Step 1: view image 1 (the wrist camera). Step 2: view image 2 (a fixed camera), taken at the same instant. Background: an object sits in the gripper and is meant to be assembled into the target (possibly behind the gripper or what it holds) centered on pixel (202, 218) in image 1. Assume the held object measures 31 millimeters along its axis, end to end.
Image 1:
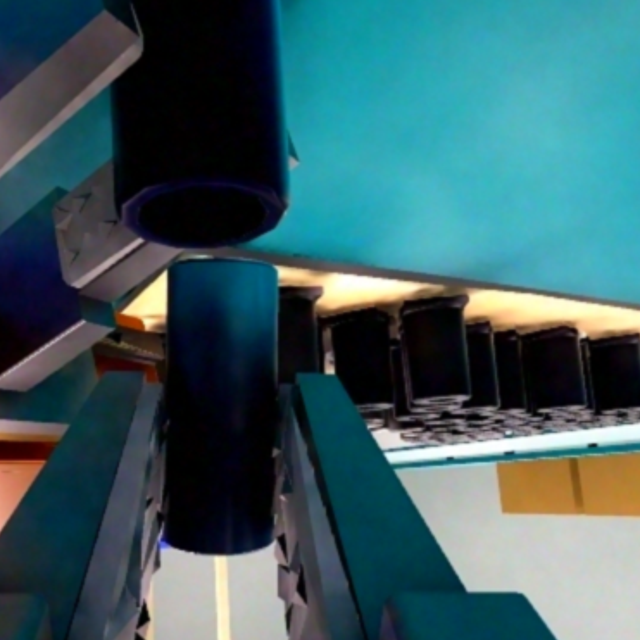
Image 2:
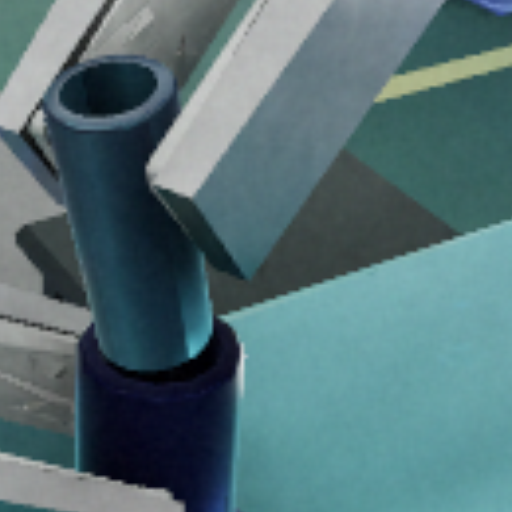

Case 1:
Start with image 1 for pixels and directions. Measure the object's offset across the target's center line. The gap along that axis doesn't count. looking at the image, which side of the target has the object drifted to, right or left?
right
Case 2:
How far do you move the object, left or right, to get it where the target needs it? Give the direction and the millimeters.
2.0 mm left
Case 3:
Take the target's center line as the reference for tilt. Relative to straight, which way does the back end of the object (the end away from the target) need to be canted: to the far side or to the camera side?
Camera side
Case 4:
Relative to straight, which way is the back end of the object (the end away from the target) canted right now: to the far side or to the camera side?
Far side
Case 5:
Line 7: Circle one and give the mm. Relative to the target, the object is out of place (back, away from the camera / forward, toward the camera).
Back, away from the camera, 3.3 mm
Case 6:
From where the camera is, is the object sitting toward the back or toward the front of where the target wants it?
back
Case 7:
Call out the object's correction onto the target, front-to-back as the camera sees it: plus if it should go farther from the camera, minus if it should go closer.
-3.3 mm
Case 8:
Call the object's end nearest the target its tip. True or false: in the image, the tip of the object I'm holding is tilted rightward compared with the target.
True
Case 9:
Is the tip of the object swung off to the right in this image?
Yes.
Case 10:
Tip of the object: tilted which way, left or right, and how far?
3.4° to the right
